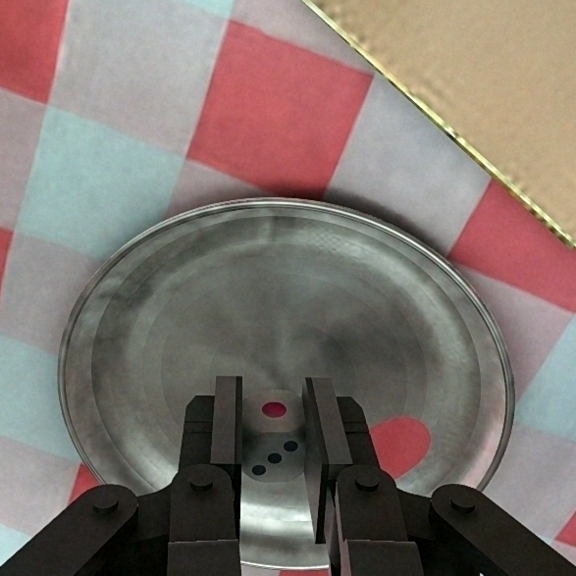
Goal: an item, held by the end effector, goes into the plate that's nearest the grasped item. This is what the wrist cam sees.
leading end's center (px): (271, 414)
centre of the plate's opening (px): (279, 410)
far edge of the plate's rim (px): (256, 566)
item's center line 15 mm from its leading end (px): (274, 453)
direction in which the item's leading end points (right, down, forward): [-0.04, -0.47, 0.88]
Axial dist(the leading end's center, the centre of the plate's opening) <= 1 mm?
no
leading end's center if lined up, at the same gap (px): (272, 456)
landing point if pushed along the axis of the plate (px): (278, 370)
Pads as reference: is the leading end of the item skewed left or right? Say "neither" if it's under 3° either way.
neither
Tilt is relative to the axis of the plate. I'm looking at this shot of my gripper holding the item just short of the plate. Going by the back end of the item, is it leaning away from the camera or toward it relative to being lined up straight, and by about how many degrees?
Away from the camera, 2°
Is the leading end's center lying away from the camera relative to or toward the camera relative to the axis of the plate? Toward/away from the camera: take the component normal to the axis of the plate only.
toward
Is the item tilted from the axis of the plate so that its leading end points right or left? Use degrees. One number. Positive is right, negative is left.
-8
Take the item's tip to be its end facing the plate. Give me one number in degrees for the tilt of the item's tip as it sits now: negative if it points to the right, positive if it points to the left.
+8°
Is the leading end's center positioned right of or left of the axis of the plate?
left
